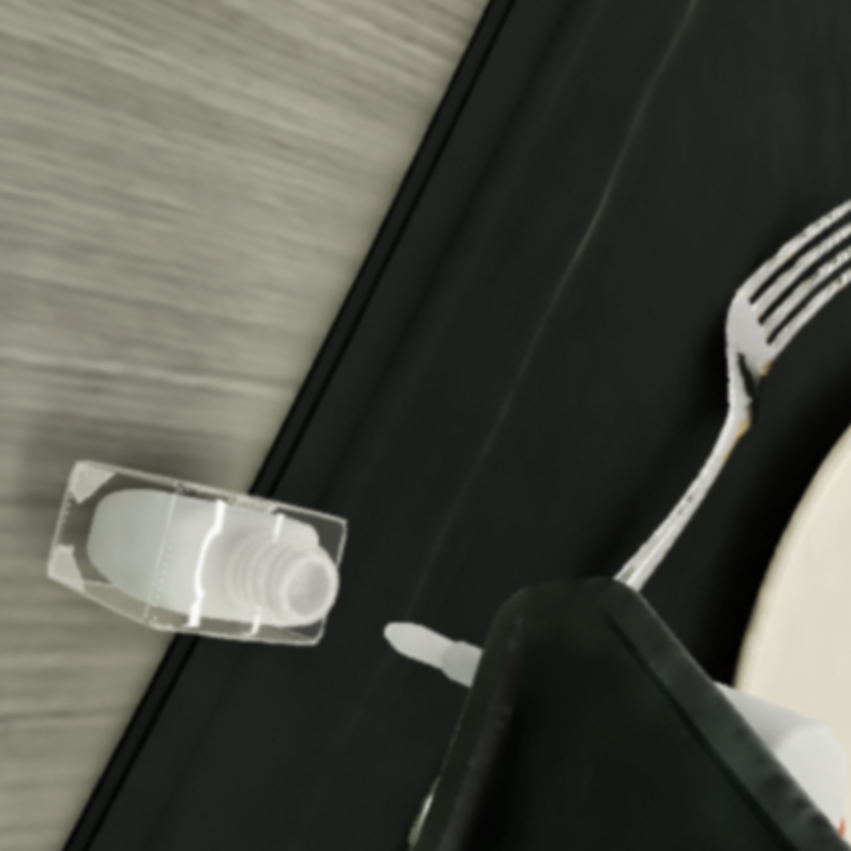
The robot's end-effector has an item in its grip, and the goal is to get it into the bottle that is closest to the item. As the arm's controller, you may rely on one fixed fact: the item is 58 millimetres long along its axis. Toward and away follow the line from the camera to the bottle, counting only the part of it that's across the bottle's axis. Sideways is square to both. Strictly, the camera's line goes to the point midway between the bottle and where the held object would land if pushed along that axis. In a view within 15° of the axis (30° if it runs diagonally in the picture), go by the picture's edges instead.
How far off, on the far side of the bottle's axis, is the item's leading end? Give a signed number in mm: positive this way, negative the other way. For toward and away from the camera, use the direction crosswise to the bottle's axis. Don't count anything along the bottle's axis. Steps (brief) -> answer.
Leading end at (392, 631), bottle at (310, 588)
Gap along the axis ≈ 21.1 mm
Pushed straight in, it lands at (288, 594)
Its miss has a component of 18.8 px towards the camera
Scale that way ≈ 5.72 px/mm
Offset = 18.8 / 5.72 = 3.3 mm
=> -3.3
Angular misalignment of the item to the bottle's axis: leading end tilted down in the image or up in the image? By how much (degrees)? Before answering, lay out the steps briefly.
Leading end at (392, 631)
10 mm back along its center line: (444, 654)
If it were straight, that would be at (449, 651)
The difference has a component of 4.7 px down in the image
At about 8.83 px/mm, that's 4.7 / 8.83 = 0.5 mm
Its tail end leans asin(0.5 / 10) = 3° that way, so its leading end points up in the image
=> Up, 3°
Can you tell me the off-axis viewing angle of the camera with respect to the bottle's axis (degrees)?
40°
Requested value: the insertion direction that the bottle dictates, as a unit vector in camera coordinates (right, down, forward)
[-0.68, -0.10, 0.72]
